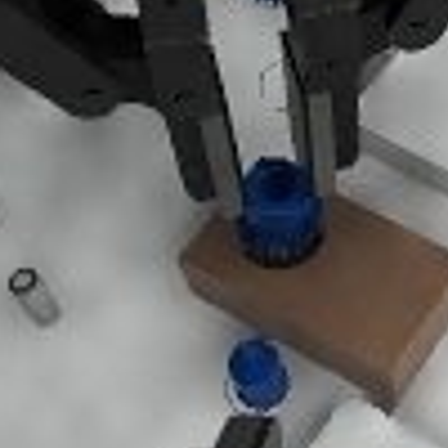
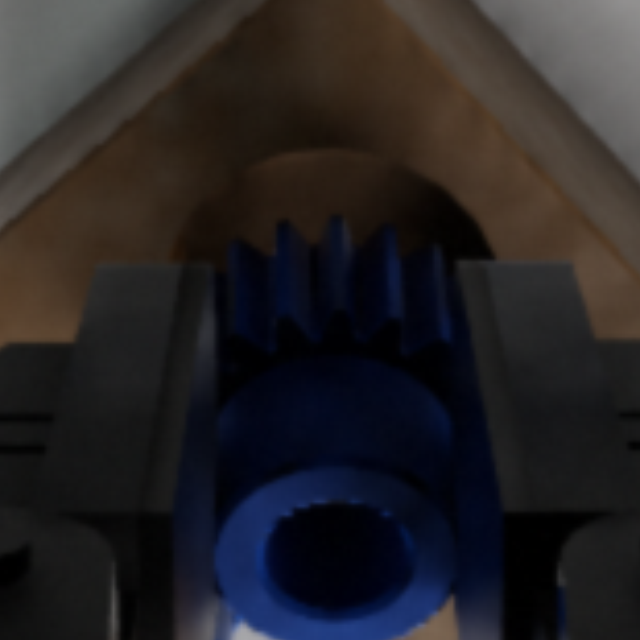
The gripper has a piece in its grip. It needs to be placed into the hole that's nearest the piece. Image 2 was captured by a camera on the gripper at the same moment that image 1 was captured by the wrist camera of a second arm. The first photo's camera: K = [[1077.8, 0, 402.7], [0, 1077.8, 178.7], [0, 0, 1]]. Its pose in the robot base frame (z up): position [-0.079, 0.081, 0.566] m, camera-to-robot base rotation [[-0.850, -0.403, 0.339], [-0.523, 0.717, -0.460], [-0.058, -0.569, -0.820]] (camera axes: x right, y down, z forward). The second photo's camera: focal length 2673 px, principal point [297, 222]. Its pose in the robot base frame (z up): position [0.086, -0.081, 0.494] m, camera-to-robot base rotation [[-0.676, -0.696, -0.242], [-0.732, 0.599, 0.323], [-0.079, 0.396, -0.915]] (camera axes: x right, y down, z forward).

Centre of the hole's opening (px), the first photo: [280, 230]
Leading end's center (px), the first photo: [278, 220]
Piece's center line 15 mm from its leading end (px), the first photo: [276, 195]
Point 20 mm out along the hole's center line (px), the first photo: [268, 187]
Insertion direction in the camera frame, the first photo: [0.06, 0.57, 0.82]
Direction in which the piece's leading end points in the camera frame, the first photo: [-0.08, 0.44, 0.90]
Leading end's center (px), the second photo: [329, 354]
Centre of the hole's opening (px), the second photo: [332, 309]
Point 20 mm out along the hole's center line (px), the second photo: [310, 449]
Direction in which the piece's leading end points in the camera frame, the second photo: [-0.01, -0.56, 0.83]
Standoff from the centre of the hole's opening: 6 mm
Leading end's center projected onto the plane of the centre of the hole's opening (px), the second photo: [335, 316]
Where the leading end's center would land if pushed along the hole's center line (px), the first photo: [282, 232]

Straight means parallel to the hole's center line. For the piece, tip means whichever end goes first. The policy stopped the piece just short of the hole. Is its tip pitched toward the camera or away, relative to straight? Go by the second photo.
Its tip is pitched toward the camera.

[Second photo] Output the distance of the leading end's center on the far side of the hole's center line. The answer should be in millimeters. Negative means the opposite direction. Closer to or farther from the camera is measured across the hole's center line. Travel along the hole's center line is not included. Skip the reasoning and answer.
0

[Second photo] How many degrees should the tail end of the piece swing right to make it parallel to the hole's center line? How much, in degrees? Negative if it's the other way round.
-6

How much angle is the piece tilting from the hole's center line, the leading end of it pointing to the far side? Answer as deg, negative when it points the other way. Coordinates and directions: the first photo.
11

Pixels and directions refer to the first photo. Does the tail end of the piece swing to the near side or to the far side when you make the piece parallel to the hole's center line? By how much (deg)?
11° to the far side

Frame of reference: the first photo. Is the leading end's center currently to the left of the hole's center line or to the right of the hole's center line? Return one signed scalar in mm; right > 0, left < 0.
0

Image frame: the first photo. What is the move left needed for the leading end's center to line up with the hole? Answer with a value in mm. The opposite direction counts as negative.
0
